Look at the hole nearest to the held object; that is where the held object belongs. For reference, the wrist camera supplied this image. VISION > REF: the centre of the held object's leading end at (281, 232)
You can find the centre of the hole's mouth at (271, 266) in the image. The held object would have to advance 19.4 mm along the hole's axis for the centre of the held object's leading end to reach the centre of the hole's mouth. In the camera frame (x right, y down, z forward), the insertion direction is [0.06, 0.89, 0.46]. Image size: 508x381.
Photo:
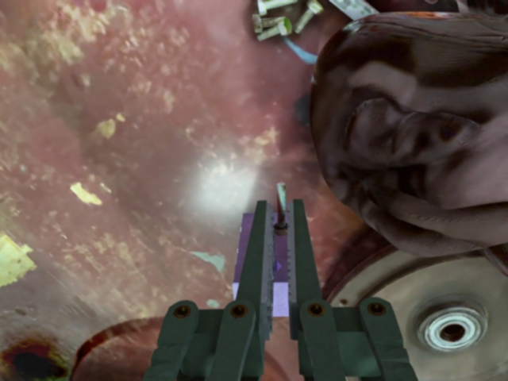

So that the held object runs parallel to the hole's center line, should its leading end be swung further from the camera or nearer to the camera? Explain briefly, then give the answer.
If it were straight, the held object would be seen about 57° from end-on
It's seen about 61° from end-on
Its back end leans 61 - 57 = 4° further from the camera, so its leading end points nearer to the camera
Answer: further

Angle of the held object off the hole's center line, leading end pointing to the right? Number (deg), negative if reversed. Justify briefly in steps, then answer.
Leading end at (281, 232)
20 mm back along its center line: (279, 196)
If it were straight, that would be at (280, 198)
The difference has a component of 0.3 px to the left
At about 2.04 px/mm, that's 0.3 / 2.04 = 0.1 mm
Its back end leans asin(0.1 / 20) = 0° that way
Answer: 0

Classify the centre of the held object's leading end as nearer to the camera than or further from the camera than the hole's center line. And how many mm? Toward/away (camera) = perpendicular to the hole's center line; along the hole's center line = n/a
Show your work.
Leading end at (281, 232), hole at (271, 266)
Gap along the axis ≈ 19.4 mm
Pushed straight in, it lands at (282, 263)
Its miss has a component of 2.6 px further from the camera
Scale that way ≈ 1.16 px/mm
Offset = 2.6 / 1.16 = 2.2 mm
Answer: 2.2 mm further
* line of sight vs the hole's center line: 53 deg
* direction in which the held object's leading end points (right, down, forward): [0.06, 0.91, 0.40]
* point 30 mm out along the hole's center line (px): (269, 217)
